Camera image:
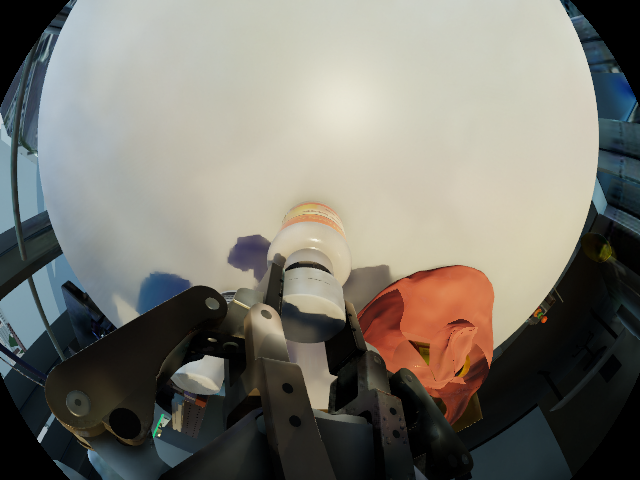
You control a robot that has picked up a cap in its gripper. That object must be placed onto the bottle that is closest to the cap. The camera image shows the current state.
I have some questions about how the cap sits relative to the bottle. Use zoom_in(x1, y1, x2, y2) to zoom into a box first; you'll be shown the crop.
zoom_in(250, 250, 370, 370)
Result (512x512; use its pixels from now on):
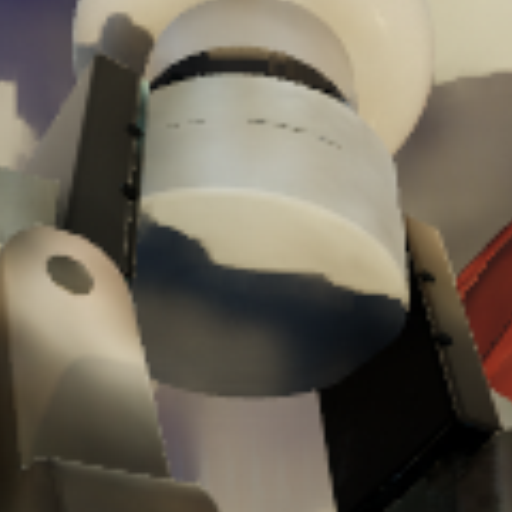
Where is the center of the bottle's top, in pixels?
(243, 149)
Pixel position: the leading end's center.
(245, 190)
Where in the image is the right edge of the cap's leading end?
(395, 203)
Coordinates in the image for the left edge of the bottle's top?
(126, 137)
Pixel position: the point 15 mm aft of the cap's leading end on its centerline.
(235, 282)
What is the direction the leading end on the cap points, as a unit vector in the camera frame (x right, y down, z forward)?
[0.03, -0.55, 0.84]
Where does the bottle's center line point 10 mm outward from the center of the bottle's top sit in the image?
(239, 192)
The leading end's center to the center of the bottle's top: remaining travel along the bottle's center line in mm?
8.5 mm
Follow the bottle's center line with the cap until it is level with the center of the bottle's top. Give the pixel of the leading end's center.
(248, 153)
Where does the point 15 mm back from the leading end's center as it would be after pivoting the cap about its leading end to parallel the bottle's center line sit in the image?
(238, 265)
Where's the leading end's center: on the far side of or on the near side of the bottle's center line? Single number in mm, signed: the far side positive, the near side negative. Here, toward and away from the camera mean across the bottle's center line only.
0.6
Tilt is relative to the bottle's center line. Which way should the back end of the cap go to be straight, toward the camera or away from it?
Toward the camera, by 11°.
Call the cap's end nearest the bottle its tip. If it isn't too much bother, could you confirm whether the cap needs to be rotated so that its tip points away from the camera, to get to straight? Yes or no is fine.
Yes
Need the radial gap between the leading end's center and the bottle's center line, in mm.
0.9 mm
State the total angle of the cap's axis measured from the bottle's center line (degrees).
11°
